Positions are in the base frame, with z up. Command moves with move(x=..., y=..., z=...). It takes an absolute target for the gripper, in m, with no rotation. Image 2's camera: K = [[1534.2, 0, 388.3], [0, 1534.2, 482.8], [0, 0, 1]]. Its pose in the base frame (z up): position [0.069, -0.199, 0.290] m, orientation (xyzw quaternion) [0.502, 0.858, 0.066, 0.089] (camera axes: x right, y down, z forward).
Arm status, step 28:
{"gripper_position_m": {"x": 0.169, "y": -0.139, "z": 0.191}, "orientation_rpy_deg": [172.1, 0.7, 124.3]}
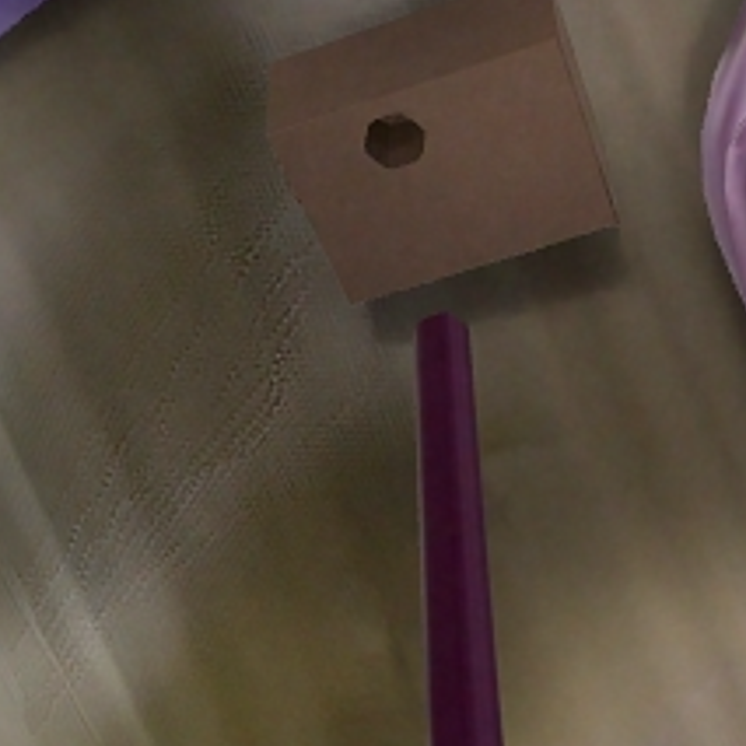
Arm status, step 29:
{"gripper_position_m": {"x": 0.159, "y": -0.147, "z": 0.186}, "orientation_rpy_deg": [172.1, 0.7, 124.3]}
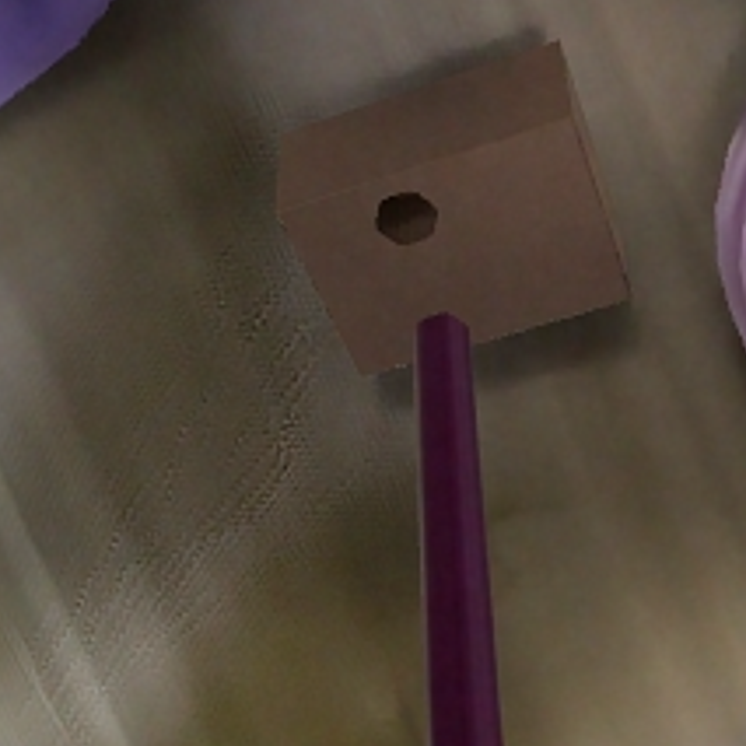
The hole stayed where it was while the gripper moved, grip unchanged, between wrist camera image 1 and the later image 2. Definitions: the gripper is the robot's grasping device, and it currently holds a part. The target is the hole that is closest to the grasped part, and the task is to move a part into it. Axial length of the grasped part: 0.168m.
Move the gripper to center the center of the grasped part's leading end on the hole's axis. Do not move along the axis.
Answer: move(x=0.164, y=-0.149, z=0.184)
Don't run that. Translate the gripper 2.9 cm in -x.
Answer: move(x=0.130, y=-0.147, z=0.186)
